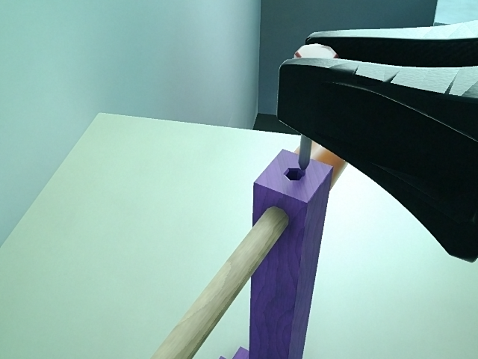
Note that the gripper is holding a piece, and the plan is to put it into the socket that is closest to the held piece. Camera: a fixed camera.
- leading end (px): (303, 168)
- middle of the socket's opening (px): (294, 174)
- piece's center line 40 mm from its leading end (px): (314, 74)
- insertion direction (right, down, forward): [0.00, 0.75, 0.66]
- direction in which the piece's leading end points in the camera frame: [-0.01, 0.75, 0.66]
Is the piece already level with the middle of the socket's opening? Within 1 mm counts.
yes
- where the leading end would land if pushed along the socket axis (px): (303, 169)
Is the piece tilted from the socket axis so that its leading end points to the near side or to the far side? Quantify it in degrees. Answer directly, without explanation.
0°
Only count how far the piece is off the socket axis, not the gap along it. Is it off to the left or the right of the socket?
right
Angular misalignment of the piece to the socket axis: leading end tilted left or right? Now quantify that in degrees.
0°
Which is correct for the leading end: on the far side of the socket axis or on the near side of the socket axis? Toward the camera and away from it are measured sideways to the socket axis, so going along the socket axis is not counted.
far side
